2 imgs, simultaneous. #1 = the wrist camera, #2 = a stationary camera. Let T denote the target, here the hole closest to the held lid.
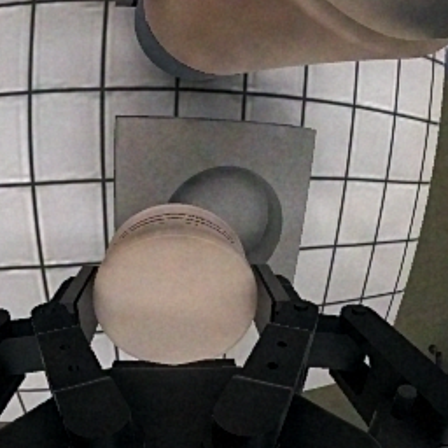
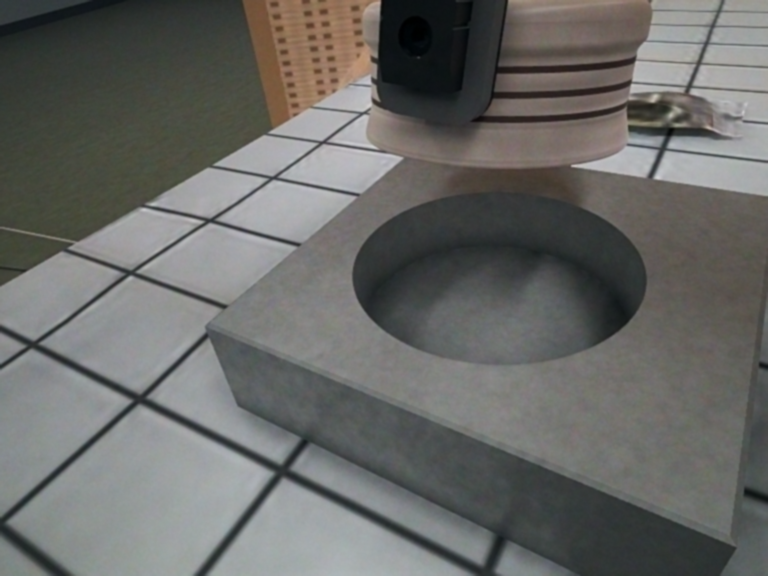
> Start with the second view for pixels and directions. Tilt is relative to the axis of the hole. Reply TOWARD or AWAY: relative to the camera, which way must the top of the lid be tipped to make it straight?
TOWARD
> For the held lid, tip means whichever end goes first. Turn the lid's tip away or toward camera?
away
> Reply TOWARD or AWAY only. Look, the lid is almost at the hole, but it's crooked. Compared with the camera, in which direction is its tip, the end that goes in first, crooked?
TOWARD
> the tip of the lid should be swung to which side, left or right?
right
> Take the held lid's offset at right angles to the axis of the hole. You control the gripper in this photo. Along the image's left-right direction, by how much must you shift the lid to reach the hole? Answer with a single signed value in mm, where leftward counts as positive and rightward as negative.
-1 mm
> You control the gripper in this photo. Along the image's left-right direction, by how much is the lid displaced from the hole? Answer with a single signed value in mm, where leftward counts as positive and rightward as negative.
+1 mm
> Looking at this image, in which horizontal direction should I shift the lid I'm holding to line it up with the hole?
To the right.
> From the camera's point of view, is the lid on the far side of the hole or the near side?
The far side
